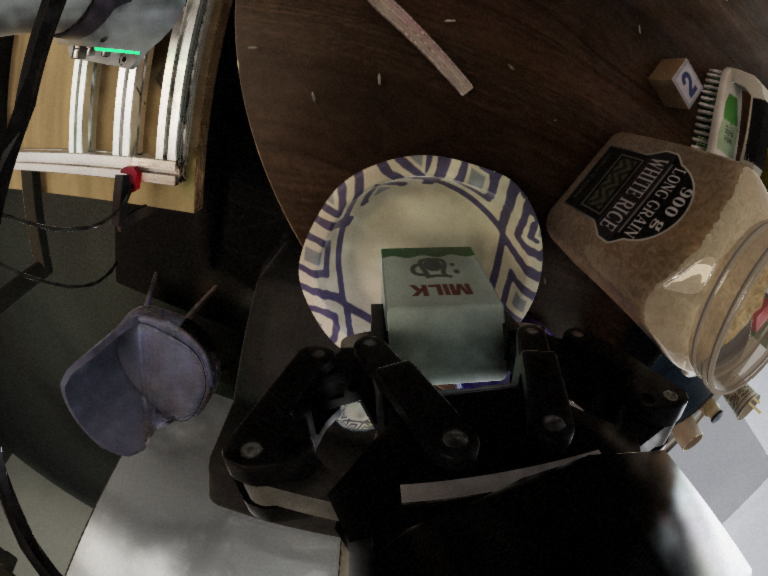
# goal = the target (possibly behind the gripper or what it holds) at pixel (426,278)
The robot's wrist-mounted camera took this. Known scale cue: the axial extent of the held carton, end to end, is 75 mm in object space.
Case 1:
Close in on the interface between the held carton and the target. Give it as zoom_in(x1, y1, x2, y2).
zoom_in(230, 40, 620, 430)
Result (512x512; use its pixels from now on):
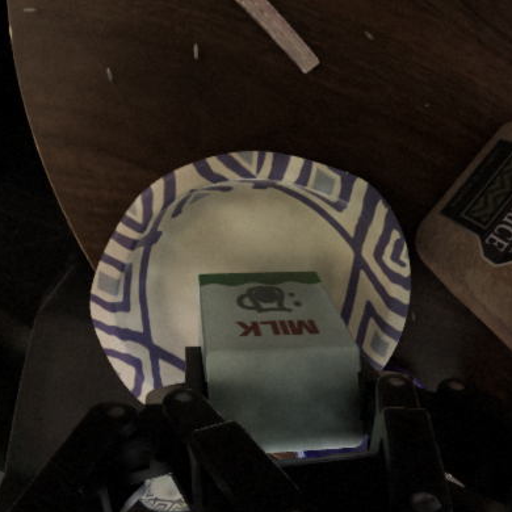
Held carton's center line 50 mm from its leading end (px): (273, 397)
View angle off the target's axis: 28 degrees
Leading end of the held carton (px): (254, 320)
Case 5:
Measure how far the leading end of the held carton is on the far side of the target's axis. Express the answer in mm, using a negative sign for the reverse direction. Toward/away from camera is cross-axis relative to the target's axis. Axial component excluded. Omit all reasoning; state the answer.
0.7
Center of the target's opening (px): (257, 313)
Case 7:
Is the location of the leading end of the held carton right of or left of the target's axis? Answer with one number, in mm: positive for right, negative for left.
-2.4
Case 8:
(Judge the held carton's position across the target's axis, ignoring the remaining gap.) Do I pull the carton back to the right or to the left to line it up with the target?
right
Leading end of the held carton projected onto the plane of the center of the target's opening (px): (253, 315)
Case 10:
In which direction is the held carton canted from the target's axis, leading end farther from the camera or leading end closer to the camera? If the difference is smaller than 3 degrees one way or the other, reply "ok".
Closer
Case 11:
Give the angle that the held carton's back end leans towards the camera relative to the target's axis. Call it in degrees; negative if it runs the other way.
-6
